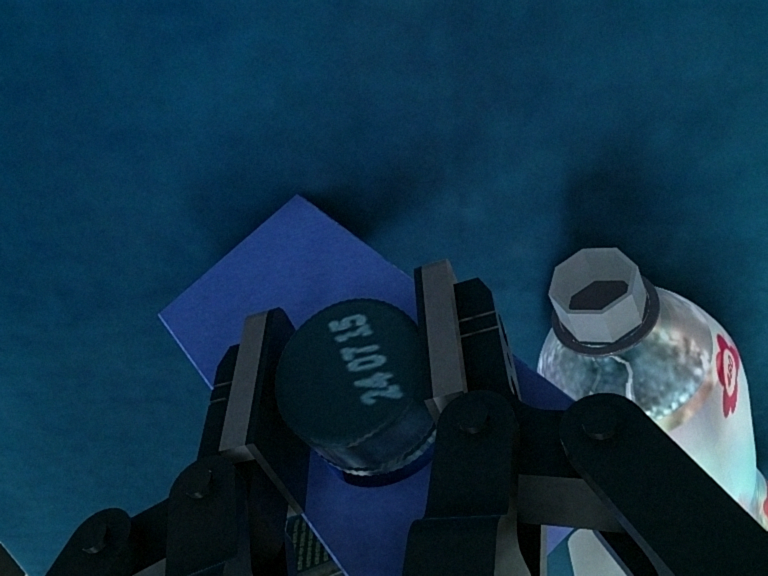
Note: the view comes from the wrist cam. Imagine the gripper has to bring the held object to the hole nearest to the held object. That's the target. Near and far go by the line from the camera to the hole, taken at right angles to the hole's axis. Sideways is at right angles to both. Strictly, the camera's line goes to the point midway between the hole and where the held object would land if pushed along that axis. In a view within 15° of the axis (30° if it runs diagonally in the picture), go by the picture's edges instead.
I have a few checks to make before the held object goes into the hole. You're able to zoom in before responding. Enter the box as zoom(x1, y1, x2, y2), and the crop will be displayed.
zoom(260, 220, 590, 550)
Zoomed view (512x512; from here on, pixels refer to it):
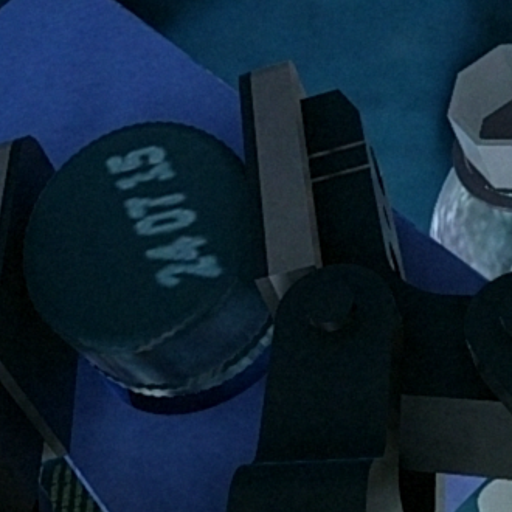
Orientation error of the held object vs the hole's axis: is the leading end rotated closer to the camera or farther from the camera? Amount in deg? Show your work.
Leading end at (181, 279)
10 mm back along its center line: (156, 251)
If it were straight, that would be at (146, 237)
The difference has a component of 14.6 px closer to the camera
At about 5.74 px/mm, that's 14.6 / 5.74 = 2.5 mm
Its rear end leans asin(2.5 / 10) = 14° that way, so its leading end points farther from the camera
So: 14° farther
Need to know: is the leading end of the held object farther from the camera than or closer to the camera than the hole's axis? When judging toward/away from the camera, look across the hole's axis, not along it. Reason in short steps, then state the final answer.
Leading end at (181, 279), hole at (198, 303)
Gap along the axis ≈ 13.1 mm
Pushed straight in, it lands at (222, 329)
Its miss has a component of 35.0 px closer to the camera
Scale that way ≈ 5.53 px/mm
Offset = 35.0 / 5.53 = 6.3 mm
So: Closer
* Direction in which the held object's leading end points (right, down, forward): [0.30, 0.47, 0.83]
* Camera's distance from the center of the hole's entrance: 17.8 cm
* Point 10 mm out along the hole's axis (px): (167, 265)
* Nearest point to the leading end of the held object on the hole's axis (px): (157, 253)
